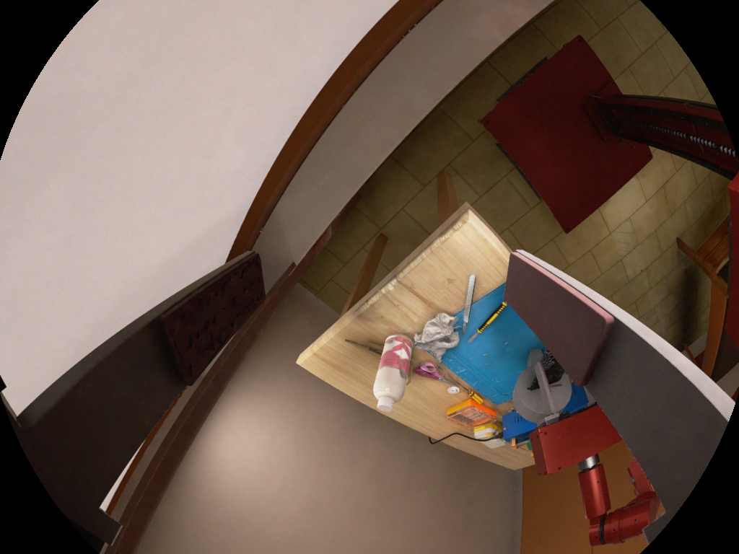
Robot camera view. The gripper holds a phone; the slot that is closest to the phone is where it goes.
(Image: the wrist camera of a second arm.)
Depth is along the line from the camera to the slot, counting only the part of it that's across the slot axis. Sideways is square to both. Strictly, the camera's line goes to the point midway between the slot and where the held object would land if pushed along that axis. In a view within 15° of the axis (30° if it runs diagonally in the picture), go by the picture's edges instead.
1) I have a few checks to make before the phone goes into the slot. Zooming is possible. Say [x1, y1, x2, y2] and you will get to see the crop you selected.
[490, 310, 590, 410]
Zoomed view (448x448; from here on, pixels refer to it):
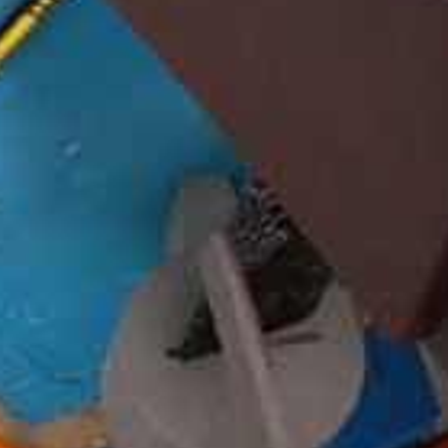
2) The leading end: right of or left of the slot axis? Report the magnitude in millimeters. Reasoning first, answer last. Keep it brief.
Leading end at [244, 340], slot at [245, 345]
Gap along the axis ≈ 1.1 mm
Pushed straight in, it lands at [243, 341]
Its miss has a component of 2.8 px left
Scale that way ≈ 2.11 px/mm
Offset = 2.8 / 2.11 = 1.3 mm
Answer: 1.3 mm left
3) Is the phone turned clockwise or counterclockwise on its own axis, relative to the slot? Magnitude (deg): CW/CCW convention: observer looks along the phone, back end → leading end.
13 degrees counterclockwise
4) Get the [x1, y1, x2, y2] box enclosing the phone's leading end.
[179, 317, 306, 363]
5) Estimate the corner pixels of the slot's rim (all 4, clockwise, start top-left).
[164, 348], [319, 331], [322, 341], [166, 358]
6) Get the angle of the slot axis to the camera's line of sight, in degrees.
37
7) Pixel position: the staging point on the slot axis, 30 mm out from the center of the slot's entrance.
[263, 305]
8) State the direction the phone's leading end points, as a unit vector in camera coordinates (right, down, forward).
[0.21, 0.82, 0.54]
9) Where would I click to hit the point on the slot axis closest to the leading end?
[245, 344]
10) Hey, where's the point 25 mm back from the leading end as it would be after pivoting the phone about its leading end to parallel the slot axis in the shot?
[259, 307]
